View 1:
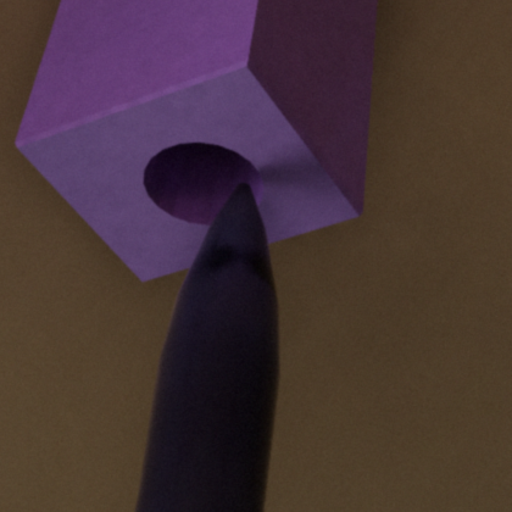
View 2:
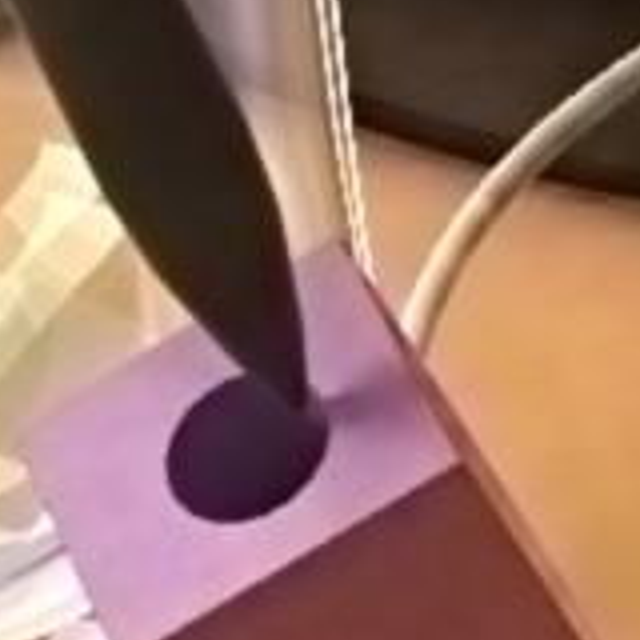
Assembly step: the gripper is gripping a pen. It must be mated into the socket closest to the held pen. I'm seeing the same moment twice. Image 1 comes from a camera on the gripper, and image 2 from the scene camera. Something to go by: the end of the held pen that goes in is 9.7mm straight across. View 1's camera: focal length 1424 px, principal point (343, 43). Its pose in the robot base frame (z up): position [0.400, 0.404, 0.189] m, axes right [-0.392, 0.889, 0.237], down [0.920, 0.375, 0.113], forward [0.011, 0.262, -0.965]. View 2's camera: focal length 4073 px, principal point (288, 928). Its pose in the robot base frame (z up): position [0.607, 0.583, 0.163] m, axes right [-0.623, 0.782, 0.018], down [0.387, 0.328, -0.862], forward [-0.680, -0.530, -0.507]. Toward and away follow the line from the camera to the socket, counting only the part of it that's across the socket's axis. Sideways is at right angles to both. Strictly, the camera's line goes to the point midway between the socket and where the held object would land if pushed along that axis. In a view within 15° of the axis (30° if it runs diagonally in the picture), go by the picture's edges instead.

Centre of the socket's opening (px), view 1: (203, 184)
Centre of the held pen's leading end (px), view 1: (243, 188)
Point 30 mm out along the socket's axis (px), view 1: (152, 465)
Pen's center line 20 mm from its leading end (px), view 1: (222, 346)
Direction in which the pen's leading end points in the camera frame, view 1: [0.03, -0.56, 0.83]
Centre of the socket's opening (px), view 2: (247, 446)
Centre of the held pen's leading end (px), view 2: (298, 402)
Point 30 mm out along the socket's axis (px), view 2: (48, 174)
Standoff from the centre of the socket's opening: 0.17 cm
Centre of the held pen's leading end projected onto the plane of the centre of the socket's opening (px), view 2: (308, 416)
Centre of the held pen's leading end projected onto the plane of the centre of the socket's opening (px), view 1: (245, 175)
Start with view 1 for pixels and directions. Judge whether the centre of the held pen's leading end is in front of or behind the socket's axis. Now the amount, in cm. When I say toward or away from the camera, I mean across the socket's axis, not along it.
0.22 cm in front
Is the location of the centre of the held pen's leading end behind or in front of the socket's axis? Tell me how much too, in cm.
0.22 cm in front
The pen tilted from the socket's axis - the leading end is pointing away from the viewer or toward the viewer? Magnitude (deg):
8 deg away
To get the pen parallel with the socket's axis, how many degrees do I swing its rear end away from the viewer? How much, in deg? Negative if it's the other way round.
8
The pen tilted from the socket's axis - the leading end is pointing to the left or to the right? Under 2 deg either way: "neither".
neither
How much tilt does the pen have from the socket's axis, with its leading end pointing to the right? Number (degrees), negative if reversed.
-1
